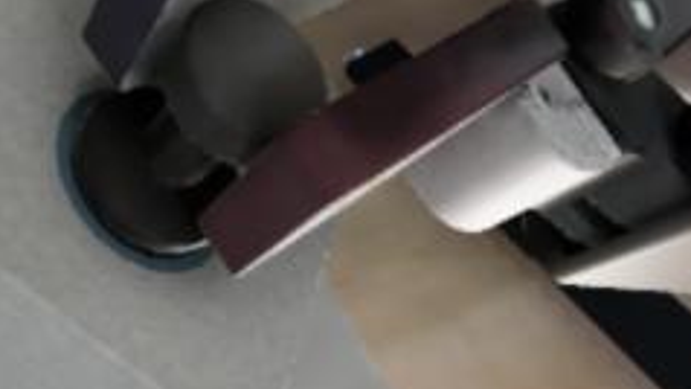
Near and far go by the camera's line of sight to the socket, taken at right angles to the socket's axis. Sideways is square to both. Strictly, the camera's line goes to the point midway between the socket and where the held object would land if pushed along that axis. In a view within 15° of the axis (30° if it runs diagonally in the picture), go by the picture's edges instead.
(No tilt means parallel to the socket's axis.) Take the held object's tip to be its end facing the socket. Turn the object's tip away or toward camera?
toward
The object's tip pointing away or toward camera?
away
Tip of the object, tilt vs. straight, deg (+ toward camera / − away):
-8°
